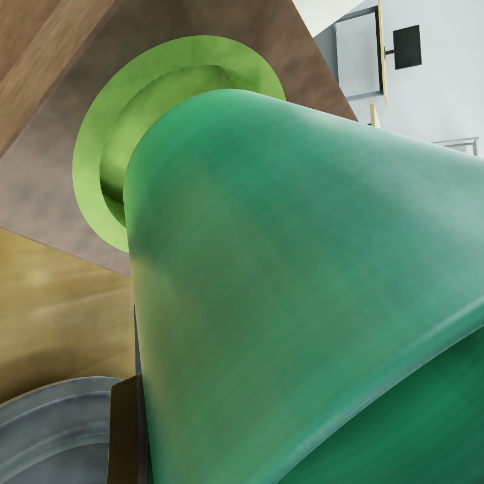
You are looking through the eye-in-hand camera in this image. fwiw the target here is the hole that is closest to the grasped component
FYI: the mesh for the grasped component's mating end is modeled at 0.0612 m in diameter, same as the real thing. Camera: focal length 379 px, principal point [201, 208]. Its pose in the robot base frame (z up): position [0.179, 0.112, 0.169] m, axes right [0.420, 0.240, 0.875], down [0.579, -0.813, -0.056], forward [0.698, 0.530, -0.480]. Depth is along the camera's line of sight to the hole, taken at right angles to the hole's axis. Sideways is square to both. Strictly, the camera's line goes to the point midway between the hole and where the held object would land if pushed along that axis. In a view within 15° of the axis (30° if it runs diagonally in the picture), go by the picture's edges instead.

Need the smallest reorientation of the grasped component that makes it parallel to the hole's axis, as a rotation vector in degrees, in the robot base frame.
[-6, 5, 5]
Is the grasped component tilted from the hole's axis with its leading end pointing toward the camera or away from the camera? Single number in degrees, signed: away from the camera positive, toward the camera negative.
+8
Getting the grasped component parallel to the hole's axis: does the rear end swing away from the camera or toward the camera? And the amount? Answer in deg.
8° away
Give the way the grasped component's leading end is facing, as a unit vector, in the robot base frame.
[0.12, 0.75, -0.65]
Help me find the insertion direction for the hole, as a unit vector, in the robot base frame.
[0.00, 0.69, -0.73]
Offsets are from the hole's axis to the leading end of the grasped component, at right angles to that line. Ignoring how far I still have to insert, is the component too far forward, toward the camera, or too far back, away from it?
It's too far forward.
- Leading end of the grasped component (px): [216, 182]
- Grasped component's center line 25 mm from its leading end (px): [253, 227]
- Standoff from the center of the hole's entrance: 21.2 mm
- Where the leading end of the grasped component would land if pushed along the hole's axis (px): [184, 153]
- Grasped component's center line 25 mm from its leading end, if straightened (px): [265, 228]
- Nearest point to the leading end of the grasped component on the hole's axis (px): [224, 192]
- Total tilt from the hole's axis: 9°
